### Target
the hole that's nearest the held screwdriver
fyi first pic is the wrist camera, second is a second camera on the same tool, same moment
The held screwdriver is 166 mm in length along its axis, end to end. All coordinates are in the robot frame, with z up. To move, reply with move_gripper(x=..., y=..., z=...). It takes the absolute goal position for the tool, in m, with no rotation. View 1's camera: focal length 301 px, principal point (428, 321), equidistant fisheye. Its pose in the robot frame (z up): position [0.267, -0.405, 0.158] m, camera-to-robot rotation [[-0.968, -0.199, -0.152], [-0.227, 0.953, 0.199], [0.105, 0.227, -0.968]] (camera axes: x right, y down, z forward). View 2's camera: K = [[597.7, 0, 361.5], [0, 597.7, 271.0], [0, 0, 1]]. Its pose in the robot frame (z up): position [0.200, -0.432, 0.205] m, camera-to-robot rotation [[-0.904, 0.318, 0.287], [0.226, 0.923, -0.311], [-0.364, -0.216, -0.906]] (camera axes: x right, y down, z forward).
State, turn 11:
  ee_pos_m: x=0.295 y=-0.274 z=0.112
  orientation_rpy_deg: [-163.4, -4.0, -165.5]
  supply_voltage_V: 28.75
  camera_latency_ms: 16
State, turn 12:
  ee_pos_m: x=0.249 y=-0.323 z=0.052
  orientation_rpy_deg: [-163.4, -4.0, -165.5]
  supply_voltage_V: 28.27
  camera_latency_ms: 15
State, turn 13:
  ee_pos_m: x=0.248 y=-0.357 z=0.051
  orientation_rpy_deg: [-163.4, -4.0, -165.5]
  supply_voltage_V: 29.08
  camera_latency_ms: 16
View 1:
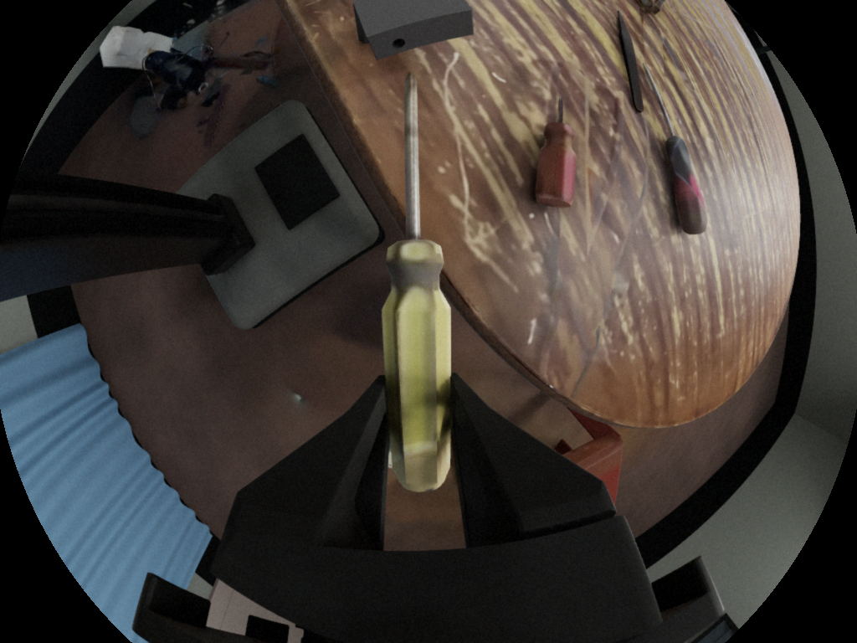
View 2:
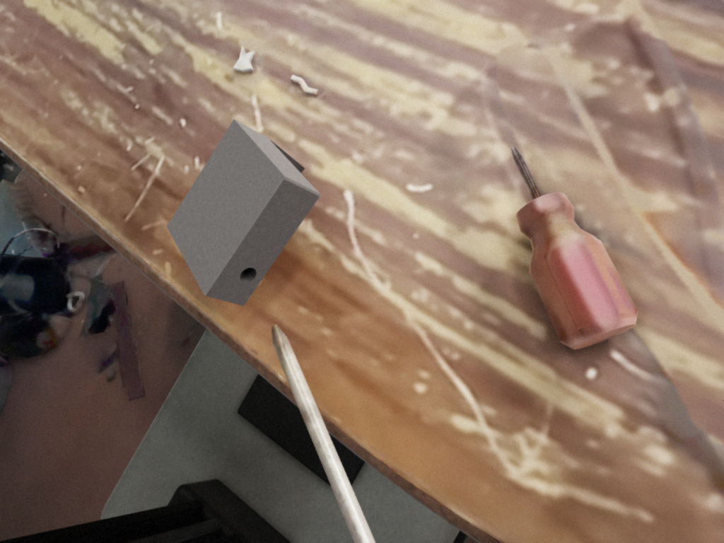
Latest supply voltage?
29.08 V
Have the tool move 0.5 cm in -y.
move_gripper(x=0.248, y=-0.362, z=0.051)
